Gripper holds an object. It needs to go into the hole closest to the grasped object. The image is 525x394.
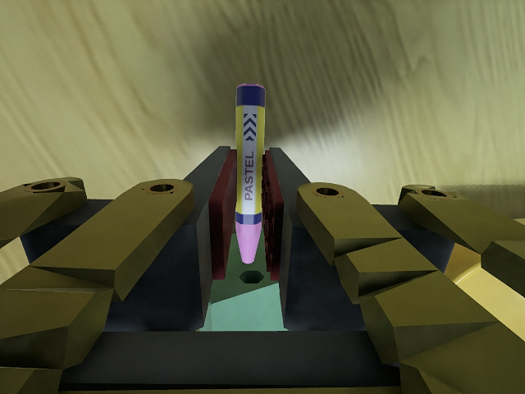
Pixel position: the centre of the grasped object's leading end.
(247, 261)
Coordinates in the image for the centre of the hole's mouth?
(251, 276)
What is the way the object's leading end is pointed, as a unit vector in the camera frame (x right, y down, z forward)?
[-0.03, 0.98, 0.21]
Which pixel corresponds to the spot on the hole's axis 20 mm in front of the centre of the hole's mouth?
(251, 239)
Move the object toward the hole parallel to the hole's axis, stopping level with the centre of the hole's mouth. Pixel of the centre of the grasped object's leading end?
(247, 285)
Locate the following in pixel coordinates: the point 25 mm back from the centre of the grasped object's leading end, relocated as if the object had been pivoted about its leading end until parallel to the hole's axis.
(248, 210)
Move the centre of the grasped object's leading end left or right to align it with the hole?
Right
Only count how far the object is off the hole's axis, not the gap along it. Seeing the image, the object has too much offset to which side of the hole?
The left
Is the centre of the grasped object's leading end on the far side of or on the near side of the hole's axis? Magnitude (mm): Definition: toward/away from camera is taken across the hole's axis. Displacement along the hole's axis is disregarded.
Near side, 7.0 mm
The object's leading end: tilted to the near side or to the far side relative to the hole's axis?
Near side
